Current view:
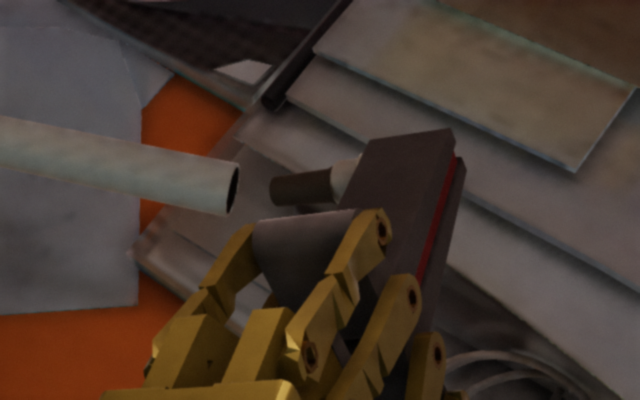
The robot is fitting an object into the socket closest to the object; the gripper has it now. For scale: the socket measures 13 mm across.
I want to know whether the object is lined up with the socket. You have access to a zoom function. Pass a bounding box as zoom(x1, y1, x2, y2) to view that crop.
zoom(190, 80, 380, 270)
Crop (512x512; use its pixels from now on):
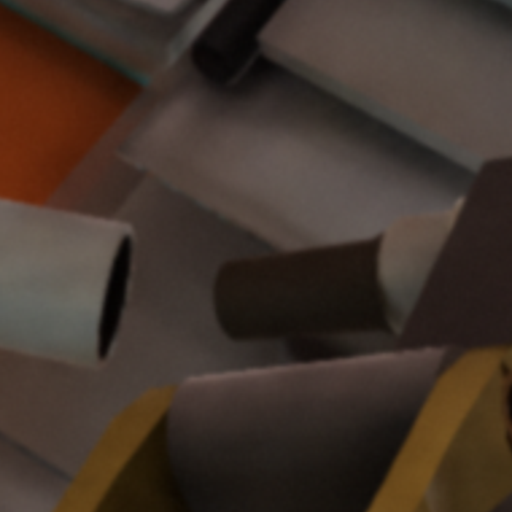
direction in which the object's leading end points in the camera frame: [-0.91, 0.10, 0.39]
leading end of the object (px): (228, 301)
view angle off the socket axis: 79°
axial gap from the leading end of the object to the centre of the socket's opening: 11.7 mm
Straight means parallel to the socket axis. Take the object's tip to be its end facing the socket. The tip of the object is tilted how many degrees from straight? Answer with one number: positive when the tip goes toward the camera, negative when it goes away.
-18°
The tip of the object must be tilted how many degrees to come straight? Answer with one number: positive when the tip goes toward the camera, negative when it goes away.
+18°
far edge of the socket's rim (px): (127, 299)
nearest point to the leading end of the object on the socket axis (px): (227, 321)
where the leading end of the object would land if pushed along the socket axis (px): (116, 278)
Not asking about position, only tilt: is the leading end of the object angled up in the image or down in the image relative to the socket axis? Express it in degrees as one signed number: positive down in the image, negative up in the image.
16
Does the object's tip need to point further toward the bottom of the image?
No
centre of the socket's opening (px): (115, 297)
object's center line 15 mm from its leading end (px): (365, 286)
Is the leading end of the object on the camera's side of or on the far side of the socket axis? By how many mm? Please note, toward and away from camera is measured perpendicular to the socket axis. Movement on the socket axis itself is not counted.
1.6 mm to the camera's side
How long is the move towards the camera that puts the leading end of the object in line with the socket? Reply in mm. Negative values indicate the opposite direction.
-1.6
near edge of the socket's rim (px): (103, 295)
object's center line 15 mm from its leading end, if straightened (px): (374, 331)
